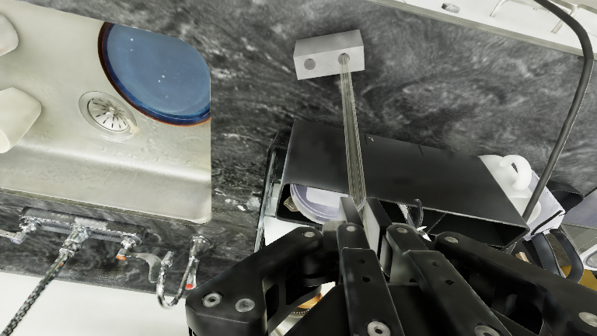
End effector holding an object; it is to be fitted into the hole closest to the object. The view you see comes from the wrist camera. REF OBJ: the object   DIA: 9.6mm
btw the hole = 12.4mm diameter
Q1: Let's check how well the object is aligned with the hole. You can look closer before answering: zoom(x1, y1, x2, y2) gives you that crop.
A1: zoom(300, 10, 400, 110)
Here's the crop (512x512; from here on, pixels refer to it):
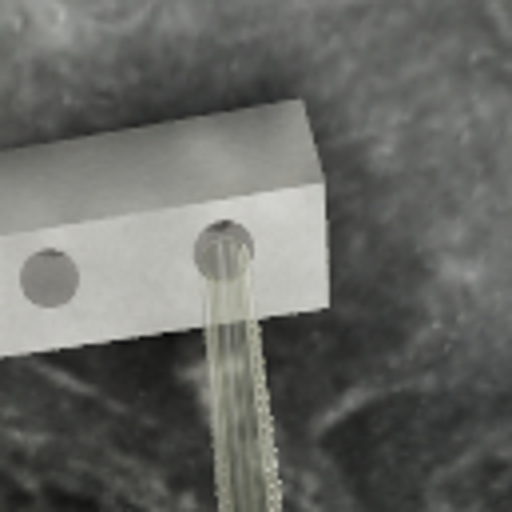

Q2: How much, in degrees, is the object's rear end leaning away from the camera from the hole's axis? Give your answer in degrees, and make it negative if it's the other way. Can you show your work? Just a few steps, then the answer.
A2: If it were straight, the object would be seen about 23° from end-on
It's seen about 28° from end-on
Its rear end leans 28 - 23 = 5° further from the camera, so its leading end points nearer to the camera
Answer: 5

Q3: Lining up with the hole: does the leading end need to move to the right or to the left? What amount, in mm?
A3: 0.0 mm

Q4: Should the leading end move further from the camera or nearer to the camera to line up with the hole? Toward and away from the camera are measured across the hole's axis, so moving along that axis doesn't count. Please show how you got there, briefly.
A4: Leading end at [224, 260], hole at [223, 251]
Gap along the axis ≈ 15.9 mm
Pushed straight in, it lands at [220, 228]
Its miss has a component of 23.3 px nearer to the camera
Scale that way ≈ 4.94 px/mm
Offset = 23.3 / 4.94 = 4.7 mm
Answer: Further
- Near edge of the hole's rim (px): [219, 220]
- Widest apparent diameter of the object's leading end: 52 px
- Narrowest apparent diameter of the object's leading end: 46 px
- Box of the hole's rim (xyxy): [192, 220, 254, 281]
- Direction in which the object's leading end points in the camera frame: [0.06, -0.74, 0.67]
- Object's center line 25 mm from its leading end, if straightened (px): [232, 318]
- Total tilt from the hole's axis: 5°
